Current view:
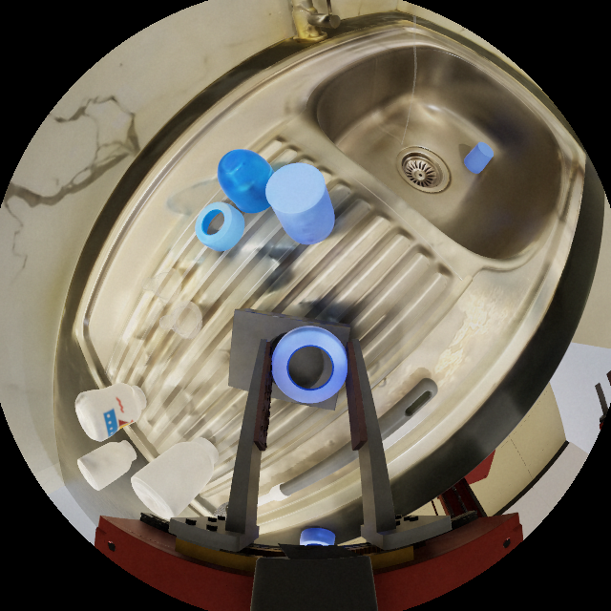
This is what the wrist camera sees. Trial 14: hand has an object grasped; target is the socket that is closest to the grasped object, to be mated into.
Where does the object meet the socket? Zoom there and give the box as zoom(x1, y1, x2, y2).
zoom(260, 260, 420, 420)
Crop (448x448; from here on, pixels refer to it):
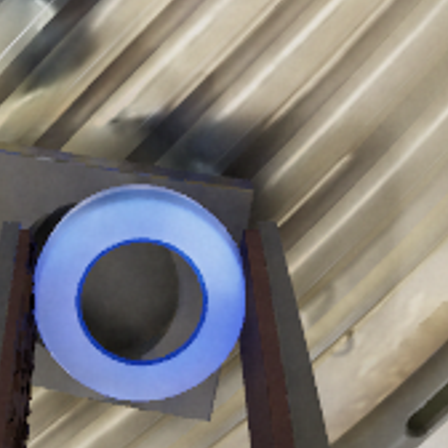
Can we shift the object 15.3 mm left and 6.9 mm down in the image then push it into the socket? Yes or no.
No. Swing the object's tail end 10° left and 5° down in the image, pivoting on its leading end. Then make that move, and guide it straight in.
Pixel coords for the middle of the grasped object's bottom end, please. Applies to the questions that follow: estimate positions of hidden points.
[138, 284]
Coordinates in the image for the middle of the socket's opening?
[92, 287]
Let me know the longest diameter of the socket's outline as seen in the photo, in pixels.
173 px
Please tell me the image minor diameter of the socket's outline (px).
161 px
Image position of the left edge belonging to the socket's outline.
[10, 282]
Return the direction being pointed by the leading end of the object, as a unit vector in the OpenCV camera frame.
[-0.01, 0.09, 1.00]
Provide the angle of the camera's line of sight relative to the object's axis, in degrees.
10°
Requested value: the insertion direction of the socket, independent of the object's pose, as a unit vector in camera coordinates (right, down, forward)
[0.17, -0.01, 0.99]
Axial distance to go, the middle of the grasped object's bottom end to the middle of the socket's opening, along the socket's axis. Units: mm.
20.8 mm
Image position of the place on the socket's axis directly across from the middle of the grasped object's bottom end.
[71, 310]
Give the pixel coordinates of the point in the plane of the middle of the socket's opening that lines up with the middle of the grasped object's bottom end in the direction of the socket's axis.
[151, 263]
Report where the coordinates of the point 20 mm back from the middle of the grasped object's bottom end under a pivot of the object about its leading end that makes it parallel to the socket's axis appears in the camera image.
[122, 311]
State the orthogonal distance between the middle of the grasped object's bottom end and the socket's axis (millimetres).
16.8 mm
